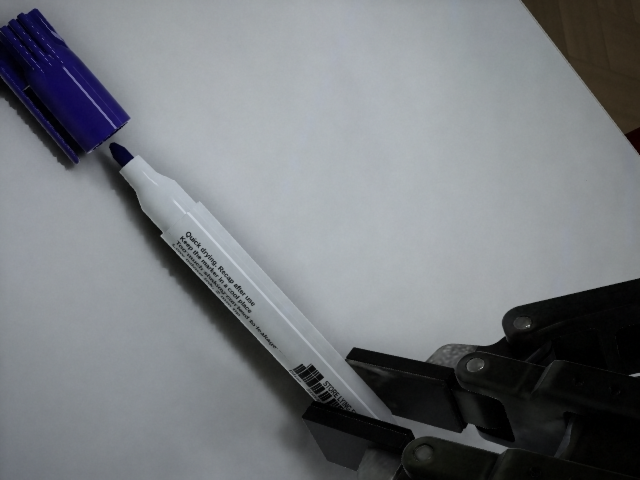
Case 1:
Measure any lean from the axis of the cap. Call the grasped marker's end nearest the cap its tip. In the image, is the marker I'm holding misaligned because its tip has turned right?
No
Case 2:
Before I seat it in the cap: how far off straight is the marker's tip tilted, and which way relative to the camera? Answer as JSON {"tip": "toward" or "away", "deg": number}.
{"tip": "away", "deg": 5}
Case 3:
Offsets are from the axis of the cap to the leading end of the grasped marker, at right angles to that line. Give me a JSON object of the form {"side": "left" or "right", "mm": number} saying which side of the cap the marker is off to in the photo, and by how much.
{"side": "left", "mm": 1.1}
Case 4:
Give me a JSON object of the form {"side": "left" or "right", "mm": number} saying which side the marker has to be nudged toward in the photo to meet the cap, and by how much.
{"side": "right", "mm": 1.1}
